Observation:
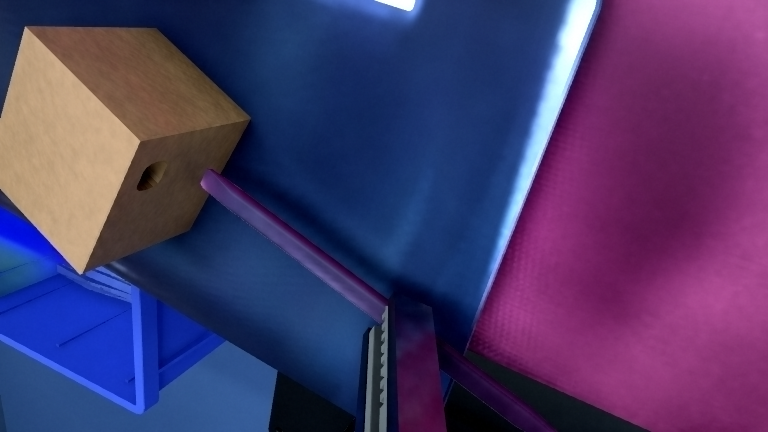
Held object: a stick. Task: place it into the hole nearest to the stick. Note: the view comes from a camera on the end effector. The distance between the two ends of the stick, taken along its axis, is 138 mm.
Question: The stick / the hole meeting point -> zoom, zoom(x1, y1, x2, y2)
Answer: zoom(130, 100, 330, 300)
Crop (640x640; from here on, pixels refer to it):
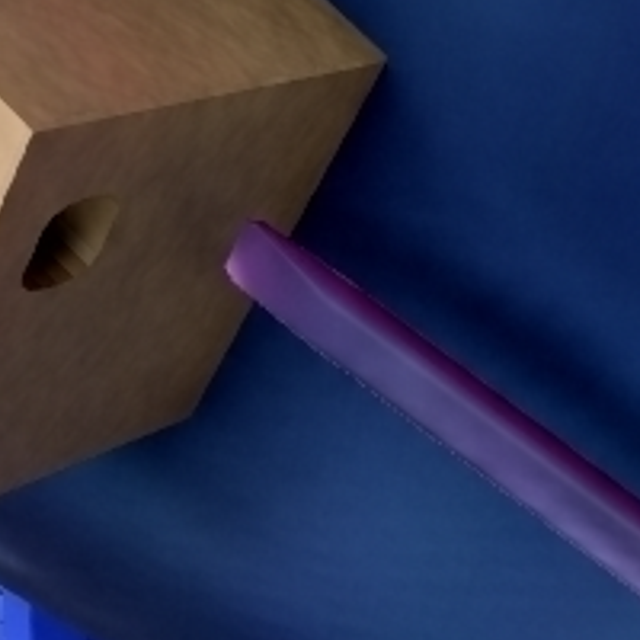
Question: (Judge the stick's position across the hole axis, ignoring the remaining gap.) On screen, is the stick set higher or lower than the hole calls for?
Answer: higher
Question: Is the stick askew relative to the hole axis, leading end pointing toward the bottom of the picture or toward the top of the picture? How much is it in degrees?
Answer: down, 7 degrees
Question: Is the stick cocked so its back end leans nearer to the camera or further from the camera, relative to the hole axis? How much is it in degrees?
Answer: further, 1 degree
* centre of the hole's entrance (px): (71, 242)
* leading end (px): (237, 243)
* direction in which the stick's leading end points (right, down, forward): [-0.80, -0.59, 0.10]
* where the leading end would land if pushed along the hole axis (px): (154, 161)
